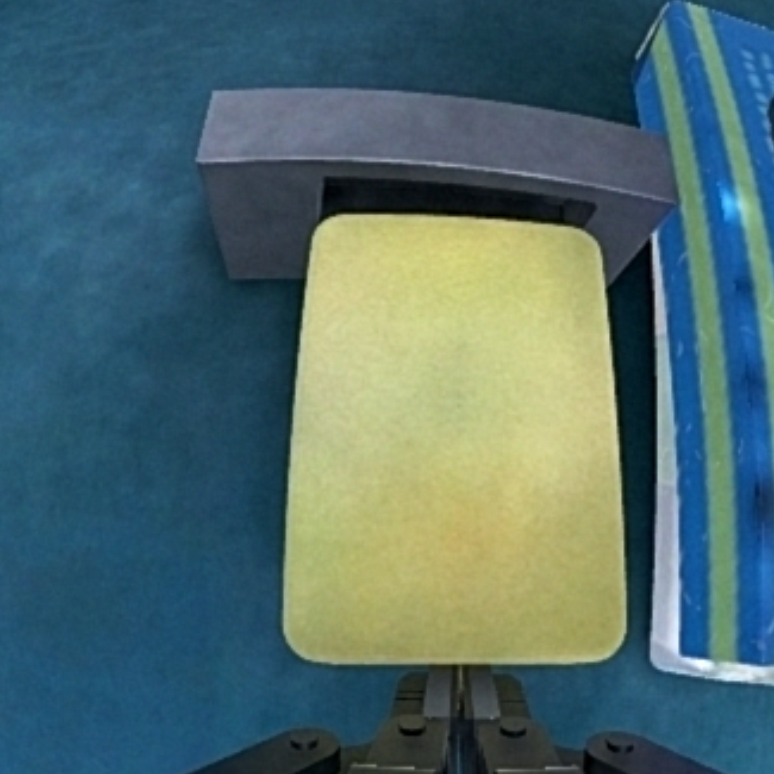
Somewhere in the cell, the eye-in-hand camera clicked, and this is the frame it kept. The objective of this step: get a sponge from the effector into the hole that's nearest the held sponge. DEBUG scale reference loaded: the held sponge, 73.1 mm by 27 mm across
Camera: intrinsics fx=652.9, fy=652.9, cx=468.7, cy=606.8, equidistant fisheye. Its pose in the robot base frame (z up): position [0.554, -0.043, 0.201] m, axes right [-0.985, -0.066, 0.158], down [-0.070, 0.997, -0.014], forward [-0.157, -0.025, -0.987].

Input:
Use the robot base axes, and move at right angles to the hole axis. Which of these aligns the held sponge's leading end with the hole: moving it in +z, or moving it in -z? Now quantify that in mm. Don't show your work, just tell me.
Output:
-z, 4 mm

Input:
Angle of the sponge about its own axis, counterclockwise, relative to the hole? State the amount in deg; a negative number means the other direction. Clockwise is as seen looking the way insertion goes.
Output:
5

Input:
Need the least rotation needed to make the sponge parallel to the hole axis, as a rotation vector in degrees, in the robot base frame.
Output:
[-5, 0, 1]

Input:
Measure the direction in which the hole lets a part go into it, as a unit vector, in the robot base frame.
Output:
[0.08, -1.00, 0.00]

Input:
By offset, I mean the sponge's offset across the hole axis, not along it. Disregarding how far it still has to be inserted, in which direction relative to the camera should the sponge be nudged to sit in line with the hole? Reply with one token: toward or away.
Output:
away

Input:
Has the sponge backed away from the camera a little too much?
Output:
No

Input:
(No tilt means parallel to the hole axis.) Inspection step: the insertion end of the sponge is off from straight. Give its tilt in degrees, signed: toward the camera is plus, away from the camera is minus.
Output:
-5°

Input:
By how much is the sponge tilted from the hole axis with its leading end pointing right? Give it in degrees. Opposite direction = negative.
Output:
0

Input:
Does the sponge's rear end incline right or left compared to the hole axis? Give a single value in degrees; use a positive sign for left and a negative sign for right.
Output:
0

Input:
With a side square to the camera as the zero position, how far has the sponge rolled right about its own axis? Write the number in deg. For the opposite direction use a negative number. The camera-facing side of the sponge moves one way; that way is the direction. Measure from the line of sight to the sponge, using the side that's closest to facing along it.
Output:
5

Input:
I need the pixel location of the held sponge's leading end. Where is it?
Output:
(455, 244)

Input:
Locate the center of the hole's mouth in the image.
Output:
(453, 215)

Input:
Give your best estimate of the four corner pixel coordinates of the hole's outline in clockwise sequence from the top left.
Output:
(316, 176), (600, 203), (565, 255), (317, 236)

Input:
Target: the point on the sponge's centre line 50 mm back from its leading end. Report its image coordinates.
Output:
(454, 408)

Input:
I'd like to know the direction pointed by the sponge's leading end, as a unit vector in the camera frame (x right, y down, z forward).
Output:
[0.00, -0.99, 0.10]

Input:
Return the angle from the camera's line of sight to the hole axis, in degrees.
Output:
55 deg

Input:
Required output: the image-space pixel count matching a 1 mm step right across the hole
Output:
3.6

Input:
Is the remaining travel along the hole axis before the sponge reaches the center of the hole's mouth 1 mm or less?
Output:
No

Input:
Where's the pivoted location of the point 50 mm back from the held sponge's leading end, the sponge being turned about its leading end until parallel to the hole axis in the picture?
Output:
(455, 414)

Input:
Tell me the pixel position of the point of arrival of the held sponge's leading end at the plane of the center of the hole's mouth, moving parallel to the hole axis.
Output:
(455, 207)

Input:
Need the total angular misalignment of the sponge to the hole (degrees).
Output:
5 deg

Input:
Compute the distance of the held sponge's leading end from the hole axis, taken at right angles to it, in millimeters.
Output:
4 mm
